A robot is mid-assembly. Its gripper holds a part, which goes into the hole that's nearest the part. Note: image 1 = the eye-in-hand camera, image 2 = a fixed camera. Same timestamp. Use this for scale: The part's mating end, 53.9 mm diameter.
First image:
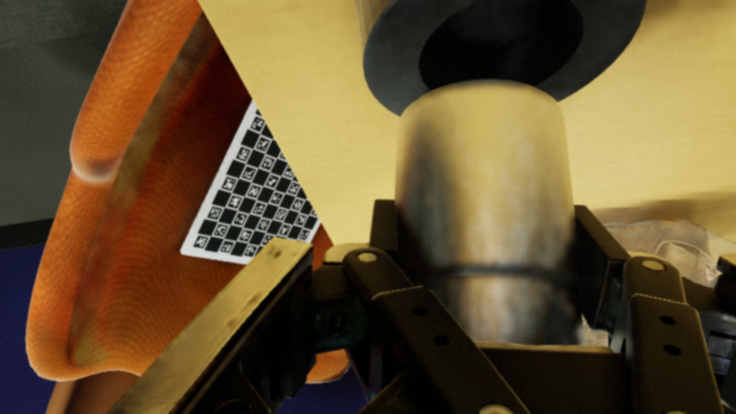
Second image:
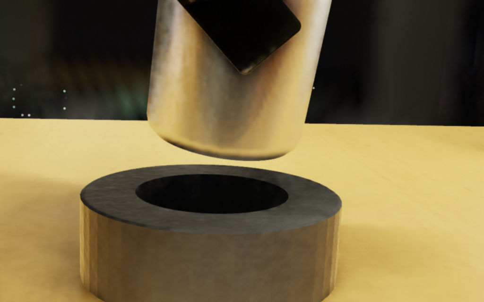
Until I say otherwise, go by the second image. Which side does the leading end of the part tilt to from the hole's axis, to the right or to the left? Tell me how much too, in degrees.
7 degrees left
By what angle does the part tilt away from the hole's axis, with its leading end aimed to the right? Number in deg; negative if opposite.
-7
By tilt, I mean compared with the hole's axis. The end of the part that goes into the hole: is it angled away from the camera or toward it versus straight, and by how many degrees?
Away from the camera, 8°
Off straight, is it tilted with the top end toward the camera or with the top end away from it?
Top toward
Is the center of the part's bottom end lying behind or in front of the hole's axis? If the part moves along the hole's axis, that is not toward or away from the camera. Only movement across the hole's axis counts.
in front
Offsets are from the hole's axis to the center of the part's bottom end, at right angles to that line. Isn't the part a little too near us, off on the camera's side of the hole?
Yes
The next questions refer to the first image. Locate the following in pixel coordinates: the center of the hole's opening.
(499, 53)
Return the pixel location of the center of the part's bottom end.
(477, 115)
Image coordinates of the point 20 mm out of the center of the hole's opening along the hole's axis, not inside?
(511, 101)
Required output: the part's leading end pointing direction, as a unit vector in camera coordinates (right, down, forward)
[0.03, -0.95, 0.30]
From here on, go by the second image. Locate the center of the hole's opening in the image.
(212, 191)
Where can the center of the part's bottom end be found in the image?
(222, 137)
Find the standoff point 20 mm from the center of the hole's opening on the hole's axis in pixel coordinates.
(214, 138)
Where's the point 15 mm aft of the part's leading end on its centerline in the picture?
(229, 95)
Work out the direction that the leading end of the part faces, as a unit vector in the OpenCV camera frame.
[-0.16, 0.93, 0.32]
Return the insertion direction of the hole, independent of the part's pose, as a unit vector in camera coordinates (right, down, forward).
[-0.04, 0.98, 0.19]
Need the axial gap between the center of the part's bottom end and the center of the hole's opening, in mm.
22.4
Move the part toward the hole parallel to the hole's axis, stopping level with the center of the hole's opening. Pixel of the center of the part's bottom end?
(219, 200)
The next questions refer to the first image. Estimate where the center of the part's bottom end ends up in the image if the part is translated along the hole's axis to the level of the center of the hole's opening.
(465, 61)
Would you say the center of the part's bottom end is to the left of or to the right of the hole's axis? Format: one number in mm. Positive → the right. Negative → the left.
-11.6
